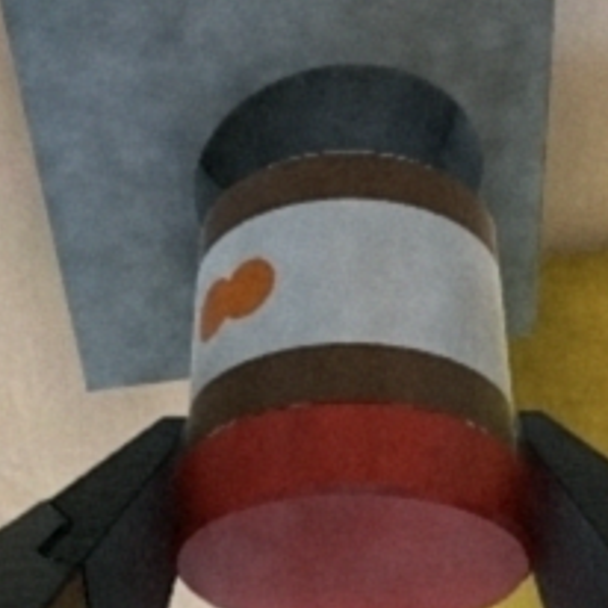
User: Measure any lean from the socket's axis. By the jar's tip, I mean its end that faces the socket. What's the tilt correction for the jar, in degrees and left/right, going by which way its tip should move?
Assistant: 10° left

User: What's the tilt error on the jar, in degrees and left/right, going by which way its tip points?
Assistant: 10° right

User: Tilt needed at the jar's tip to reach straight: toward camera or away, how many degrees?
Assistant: Away, 11°

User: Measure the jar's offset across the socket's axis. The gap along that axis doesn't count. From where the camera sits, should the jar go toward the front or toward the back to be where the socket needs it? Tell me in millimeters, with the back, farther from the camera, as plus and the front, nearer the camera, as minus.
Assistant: -3.3 mm

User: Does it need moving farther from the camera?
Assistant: No.
